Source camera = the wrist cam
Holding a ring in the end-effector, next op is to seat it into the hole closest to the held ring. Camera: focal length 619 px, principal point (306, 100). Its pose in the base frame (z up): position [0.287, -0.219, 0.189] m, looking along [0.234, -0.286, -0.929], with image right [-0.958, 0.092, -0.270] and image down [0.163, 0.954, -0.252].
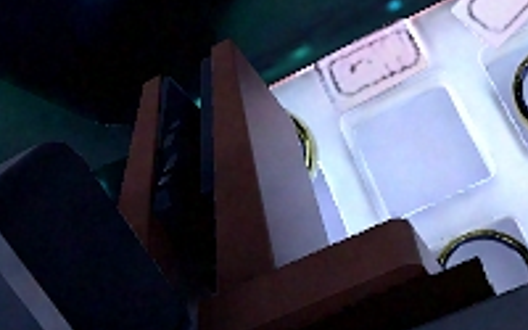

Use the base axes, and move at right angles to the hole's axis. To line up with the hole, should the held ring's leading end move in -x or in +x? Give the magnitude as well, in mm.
+x, 1.2 mm
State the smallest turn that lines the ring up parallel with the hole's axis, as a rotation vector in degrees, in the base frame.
[10, -1, 0]
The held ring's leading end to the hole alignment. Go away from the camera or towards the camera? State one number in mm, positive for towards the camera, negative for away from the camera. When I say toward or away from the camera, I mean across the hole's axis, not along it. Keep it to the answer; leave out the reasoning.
4.3
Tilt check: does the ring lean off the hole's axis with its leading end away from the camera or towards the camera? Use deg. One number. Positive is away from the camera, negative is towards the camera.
4
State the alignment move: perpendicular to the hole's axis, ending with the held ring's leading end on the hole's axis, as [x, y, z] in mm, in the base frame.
[1.2, 11.5, 0.0]
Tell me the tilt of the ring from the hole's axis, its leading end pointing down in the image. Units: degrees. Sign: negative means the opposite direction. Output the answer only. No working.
-9
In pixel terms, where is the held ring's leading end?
(271, 156)
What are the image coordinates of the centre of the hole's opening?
(276, 208)
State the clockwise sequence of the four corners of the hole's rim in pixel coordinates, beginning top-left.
(208, 180), (306, 133), (351, 239), (245, 286)
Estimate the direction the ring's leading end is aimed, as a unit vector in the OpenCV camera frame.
[0.27, 0.09, 0.96]
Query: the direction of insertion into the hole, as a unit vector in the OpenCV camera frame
[0.27, 0.25, 0.93]
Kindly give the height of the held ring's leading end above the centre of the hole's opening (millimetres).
4.8 mm
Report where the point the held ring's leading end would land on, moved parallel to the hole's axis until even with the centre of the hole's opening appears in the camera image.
(277, 160)
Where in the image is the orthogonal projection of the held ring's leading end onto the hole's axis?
(270, 206)
